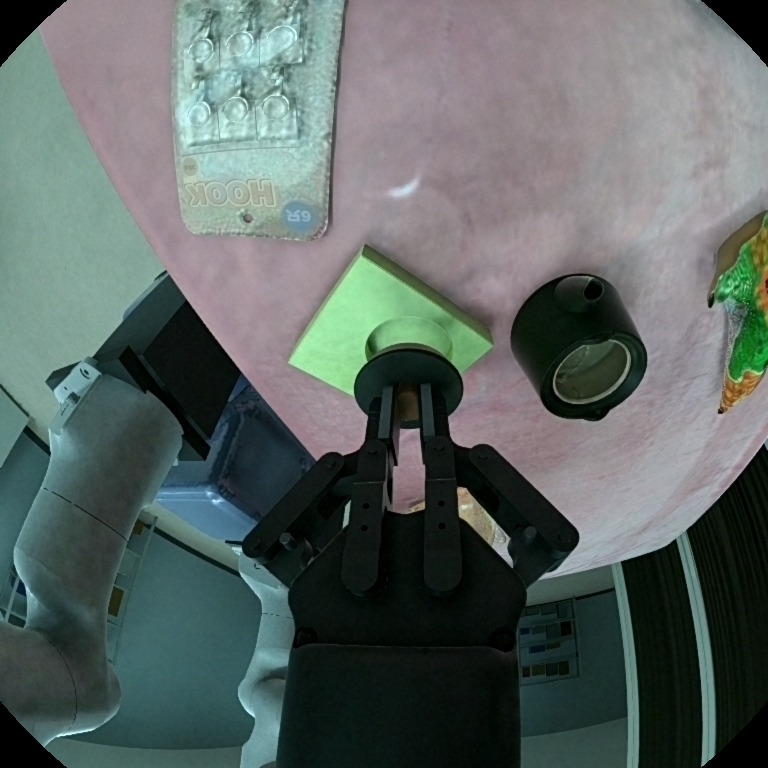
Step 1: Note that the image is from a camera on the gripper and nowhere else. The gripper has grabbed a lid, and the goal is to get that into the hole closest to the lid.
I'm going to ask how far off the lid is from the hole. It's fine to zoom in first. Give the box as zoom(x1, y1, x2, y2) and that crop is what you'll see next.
zoom(300, 210, 540, 450)
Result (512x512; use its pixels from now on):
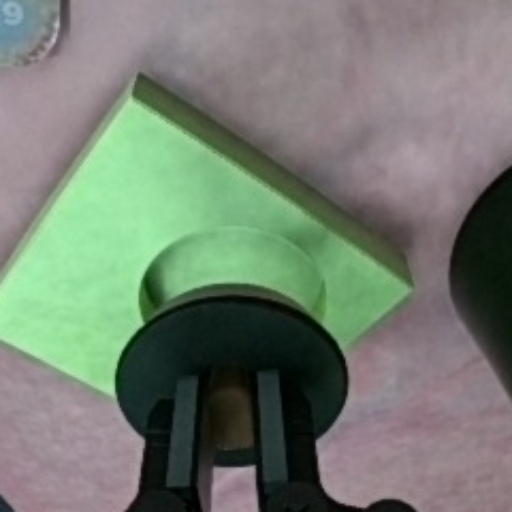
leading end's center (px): (231, 357)
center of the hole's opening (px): (232, 305)
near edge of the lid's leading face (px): (232, 280)
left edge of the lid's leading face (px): (136, 357)
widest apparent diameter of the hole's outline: 188 px
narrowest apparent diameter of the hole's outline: 145 px
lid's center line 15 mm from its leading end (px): (232, 397)
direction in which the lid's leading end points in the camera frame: [0.04, -0.68, 0.73]
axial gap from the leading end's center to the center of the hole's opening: 42.0 mm
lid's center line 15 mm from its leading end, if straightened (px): (230, 398)
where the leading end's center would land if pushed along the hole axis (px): (232, 264)
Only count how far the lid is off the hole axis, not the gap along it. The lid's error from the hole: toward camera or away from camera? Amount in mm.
Toward camera, 16.4 mm.
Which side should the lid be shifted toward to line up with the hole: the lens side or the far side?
the far side
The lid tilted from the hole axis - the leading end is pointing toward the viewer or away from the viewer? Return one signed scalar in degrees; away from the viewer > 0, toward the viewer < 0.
+2
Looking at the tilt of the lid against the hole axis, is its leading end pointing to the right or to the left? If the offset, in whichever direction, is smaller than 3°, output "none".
none
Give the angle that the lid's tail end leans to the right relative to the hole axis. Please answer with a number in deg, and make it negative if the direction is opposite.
+1
